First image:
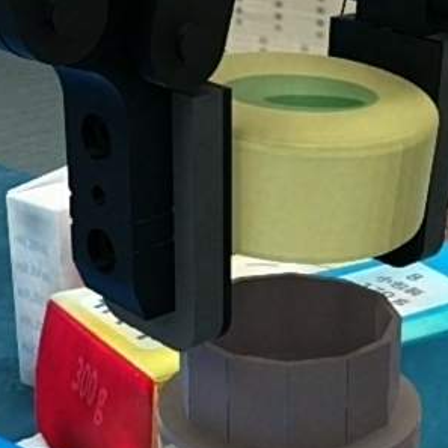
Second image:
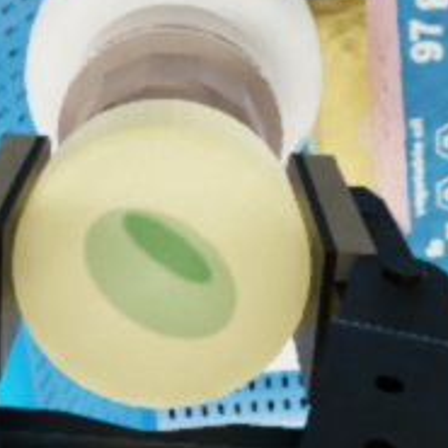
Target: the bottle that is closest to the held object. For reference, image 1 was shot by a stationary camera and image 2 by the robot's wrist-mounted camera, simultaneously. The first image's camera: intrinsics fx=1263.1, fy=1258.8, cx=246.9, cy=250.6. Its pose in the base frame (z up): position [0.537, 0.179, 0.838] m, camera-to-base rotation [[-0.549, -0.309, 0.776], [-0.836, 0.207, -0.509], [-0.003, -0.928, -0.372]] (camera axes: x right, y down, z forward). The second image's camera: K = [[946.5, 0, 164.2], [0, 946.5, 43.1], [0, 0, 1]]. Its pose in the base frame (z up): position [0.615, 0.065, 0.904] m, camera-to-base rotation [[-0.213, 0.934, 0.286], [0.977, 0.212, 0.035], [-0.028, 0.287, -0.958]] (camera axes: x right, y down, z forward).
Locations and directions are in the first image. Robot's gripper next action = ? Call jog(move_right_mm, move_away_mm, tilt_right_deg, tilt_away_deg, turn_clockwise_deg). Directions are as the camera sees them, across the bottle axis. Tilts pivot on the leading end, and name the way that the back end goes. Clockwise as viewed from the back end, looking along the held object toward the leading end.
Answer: jog(0.3, -0.6, -5, 5, 0)
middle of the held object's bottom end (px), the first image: (288, 205)
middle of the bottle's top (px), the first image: (289, 315)
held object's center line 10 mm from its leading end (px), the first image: (294, 144)
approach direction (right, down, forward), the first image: [0.00, 0.93, 0.37]
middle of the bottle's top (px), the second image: (168, 173)
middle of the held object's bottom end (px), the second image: (164, 225)
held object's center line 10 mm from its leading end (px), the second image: (162, 251)
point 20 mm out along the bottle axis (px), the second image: (164, 229)
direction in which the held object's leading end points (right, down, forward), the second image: [0.02, -0.17, 0.99]
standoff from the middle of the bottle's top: 17.8 mm
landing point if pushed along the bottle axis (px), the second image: (167, 176)
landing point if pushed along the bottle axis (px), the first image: (286, 313)
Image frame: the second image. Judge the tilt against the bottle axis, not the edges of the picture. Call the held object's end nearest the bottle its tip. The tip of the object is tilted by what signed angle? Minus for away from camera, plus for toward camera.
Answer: -7°
